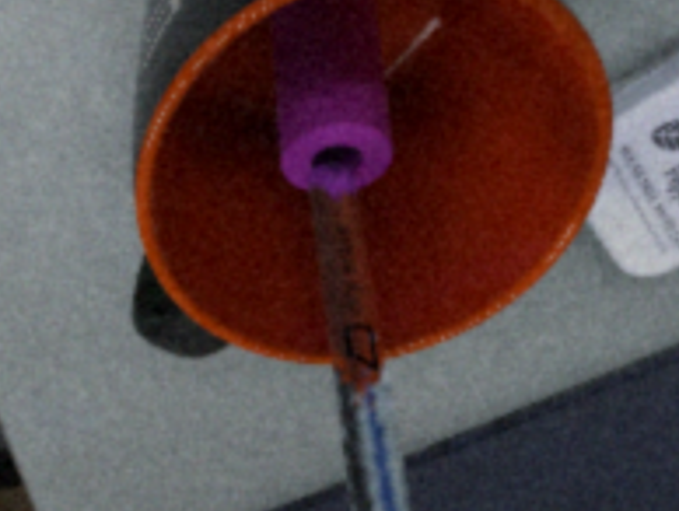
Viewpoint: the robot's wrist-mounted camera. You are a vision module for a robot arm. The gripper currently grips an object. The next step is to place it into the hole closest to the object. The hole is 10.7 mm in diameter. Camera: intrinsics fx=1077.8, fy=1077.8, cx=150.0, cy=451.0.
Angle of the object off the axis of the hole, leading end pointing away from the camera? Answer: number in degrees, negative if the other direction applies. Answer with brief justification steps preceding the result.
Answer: If it were straight, the object would be seen about 55° from end-on
It's seen about 40° from end-on
Its rear end leans 55 - 40 = 15° towards the camera, so its leading end points away from the camera
Answer: +15
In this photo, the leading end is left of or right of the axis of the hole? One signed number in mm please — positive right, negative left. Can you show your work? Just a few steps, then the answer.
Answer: Leading end at [330, 177], hole at [336, 161]
Gap along the axis ≈ 2.3 mm
Pushed straight in, it lands at [329, 168]
Its miss has a component of 7.9 px left
Scale that way ≈ 4.8 px/mm
Offset = 7.9 / 4.8 = 1.6 mm
Answer: -1.6
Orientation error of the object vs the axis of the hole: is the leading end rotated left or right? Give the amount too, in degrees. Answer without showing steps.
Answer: 2° left
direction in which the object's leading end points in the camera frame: [0.00, -0.81, 0.59]
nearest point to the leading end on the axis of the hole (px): [337, 170]
